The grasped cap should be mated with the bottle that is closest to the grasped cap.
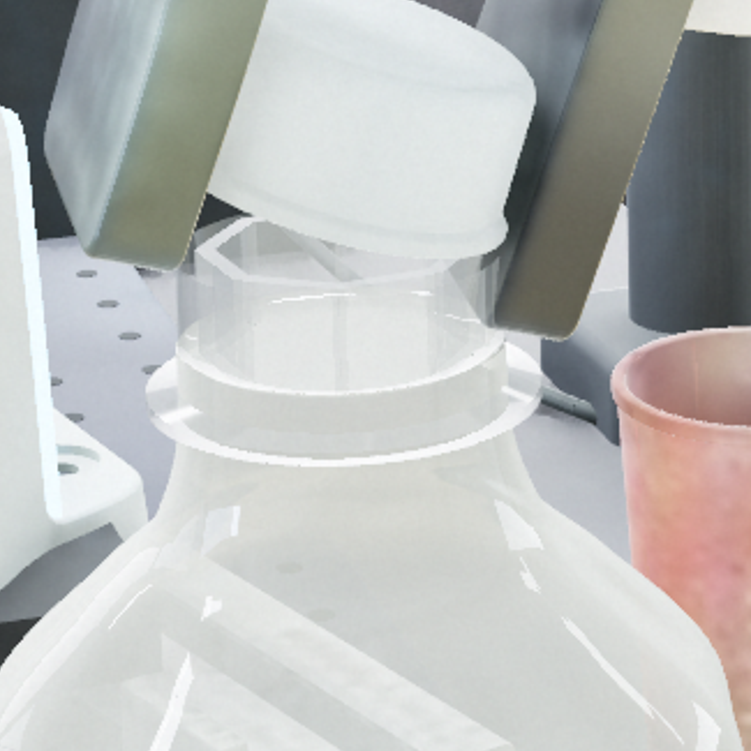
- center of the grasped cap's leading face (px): (325, 177)
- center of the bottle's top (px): (338, 244)
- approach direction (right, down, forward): [0.03, 0.97, 0.25]
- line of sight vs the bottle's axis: 73°
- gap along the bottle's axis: 5 mm
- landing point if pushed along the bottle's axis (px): (328, 244)
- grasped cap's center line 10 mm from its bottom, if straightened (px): (320, 50)

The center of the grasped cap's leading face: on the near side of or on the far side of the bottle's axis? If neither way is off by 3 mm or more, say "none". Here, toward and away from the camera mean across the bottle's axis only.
none

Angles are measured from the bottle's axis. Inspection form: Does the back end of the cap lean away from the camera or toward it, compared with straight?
The back end leans 3° toward the camera.

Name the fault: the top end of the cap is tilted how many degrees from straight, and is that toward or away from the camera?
3 degrees toward the camera
